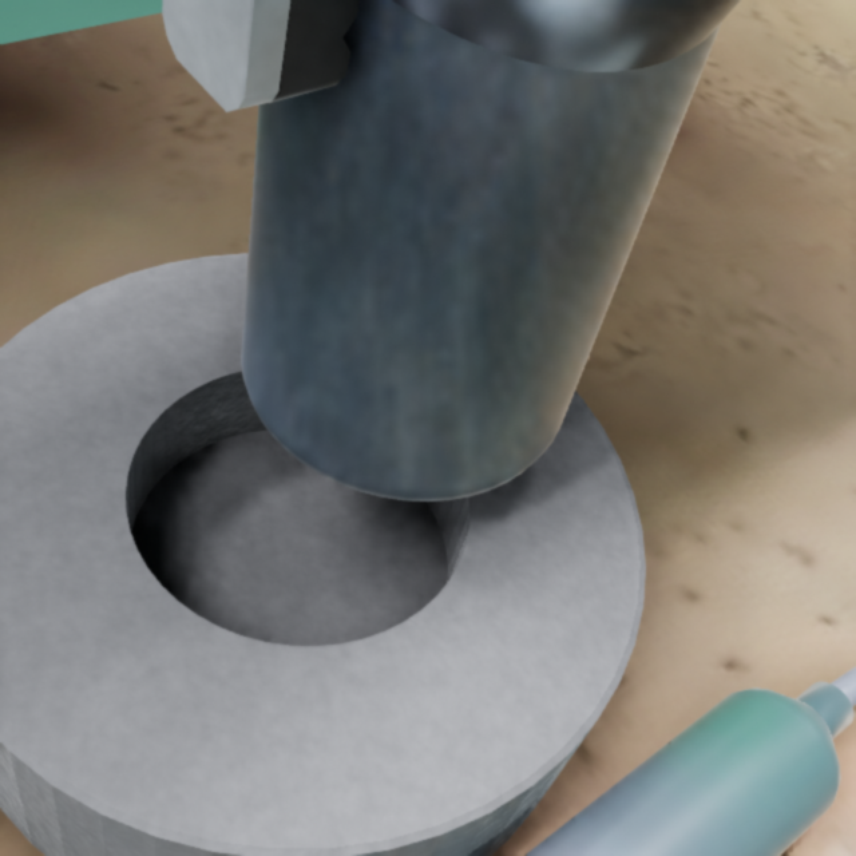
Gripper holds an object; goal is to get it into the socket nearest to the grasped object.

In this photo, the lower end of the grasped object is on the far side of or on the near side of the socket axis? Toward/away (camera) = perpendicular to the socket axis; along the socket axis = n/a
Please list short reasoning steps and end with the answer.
Leading end at [403, 381], socket at [303, 492]
Gap along the axis ≈ 10.2 mm
Pushed straight in, it lands at [394, 416]
Its miss has a component of 93.3 px to the far side
Scale that way ≈ 4.21 px/mm
Offset = 93.3 / 4.21 = 22.2 mm
Final answer: Far side
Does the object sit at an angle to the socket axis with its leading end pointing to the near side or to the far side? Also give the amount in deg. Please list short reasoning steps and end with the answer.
If it were straight, the object would be seen about 43° from end-on
It's seen about 45° from end-on
Its top leans 45 - 43 = 2° to the far side, so its leading end points to the near side
Final answer: 2 degrees to the near side
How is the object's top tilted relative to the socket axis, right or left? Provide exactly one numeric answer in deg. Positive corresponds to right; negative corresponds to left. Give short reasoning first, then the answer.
Leading end at [403, 381]
50 mm back along its center line: [456, 151]
If it were straight, that would be at [460, 159]
The difference has a component of 5.6 px left
At about 6.64 px/mm, that's 5.6 / 6.64 = 0.8 mm
Its top leans asin(0.8 / 50) = 1° that way, so its leading end points right
Final answer: -1
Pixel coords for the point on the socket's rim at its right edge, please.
[469, 527]
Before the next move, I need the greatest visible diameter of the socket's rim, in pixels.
345
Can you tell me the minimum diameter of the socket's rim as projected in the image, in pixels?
277
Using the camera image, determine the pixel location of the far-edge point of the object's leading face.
[421, 282]
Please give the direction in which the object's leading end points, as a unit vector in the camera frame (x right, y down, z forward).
[-0.18, 0.66, 0.73]
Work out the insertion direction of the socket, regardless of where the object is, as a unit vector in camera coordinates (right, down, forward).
[-0.19, 0.63, 0.75]
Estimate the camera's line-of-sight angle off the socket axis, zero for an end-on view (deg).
37
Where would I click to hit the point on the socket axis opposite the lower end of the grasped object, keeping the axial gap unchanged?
[309, 457]
